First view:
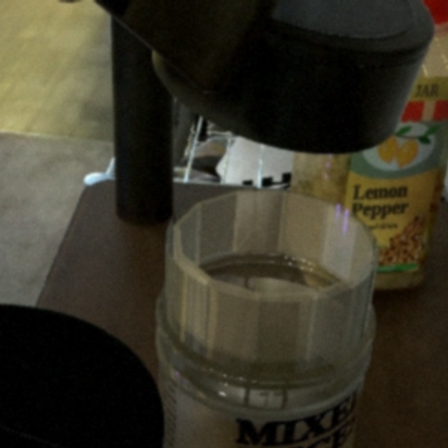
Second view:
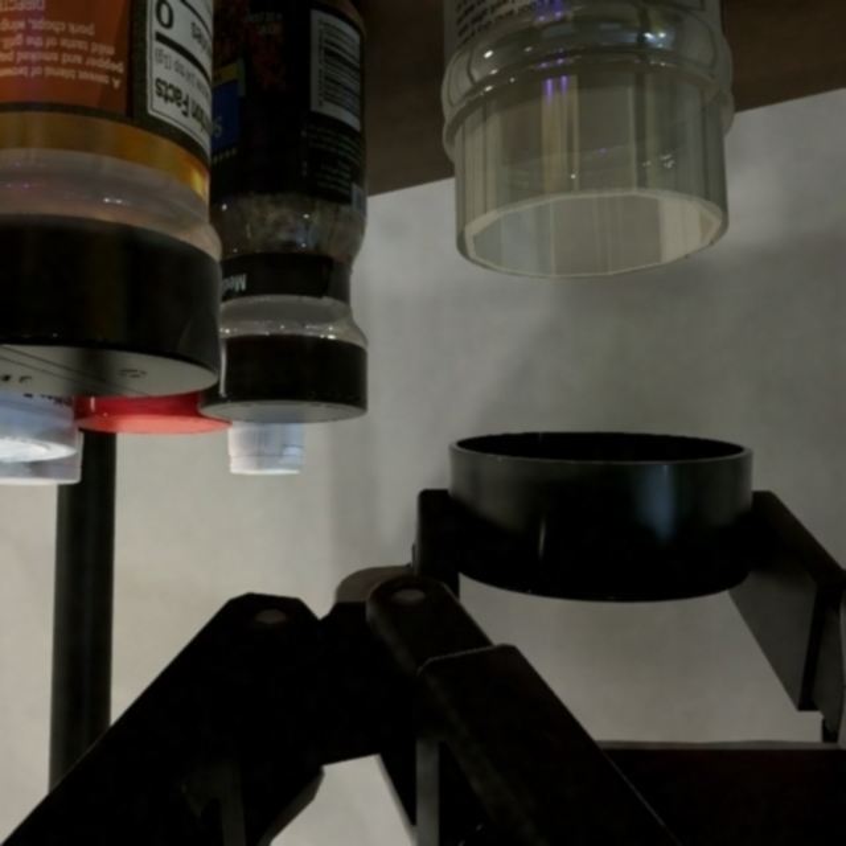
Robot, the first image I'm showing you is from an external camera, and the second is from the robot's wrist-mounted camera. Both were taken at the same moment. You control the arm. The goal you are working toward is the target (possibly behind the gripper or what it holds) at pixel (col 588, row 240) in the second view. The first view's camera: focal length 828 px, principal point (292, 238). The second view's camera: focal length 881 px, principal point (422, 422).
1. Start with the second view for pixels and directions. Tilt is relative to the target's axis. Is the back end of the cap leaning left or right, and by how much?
Left, 3°
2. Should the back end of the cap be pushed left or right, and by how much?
Right, 3°
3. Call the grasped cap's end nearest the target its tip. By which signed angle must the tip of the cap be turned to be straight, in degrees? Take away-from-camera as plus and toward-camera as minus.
+12°
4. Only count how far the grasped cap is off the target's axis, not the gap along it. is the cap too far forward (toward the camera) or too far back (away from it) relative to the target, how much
too far forward, 1.9 mm
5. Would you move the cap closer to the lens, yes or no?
No
